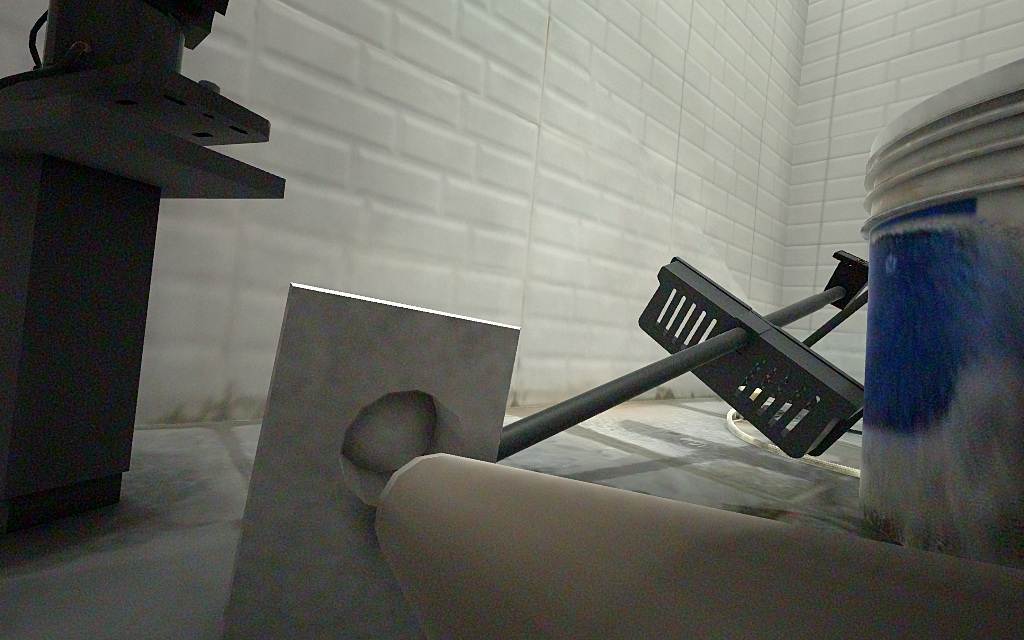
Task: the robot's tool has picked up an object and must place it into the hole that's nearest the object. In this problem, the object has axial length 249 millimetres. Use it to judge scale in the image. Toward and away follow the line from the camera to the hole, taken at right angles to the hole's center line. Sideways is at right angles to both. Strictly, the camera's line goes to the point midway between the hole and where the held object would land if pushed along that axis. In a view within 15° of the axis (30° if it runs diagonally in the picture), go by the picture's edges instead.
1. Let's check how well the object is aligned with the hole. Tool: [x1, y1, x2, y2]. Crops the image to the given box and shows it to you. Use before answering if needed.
[270, 210, 700, 640]
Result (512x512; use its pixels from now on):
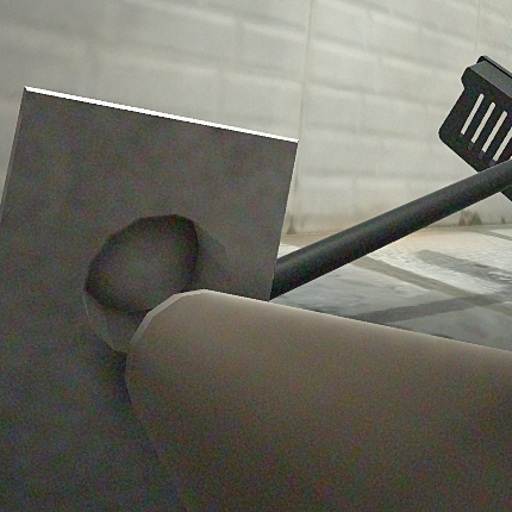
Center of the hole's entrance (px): (161, 285)
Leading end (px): (195, 361)
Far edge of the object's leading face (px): (232, 417)
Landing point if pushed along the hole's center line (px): (191, 353)
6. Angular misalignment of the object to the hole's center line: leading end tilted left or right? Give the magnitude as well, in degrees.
8° left
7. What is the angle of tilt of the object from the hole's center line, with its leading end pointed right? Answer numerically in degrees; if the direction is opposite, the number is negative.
-8
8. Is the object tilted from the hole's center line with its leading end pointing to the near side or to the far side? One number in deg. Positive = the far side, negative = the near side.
12
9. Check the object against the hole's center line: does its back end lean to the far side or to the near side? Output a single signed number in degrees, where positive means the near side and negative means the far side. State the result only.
12
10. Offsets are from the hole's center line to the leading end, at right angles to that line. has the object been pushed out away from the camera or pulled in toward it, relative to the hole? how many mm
pushed out away from the camera, 15 mm
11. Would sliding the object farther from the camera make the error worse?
Yes
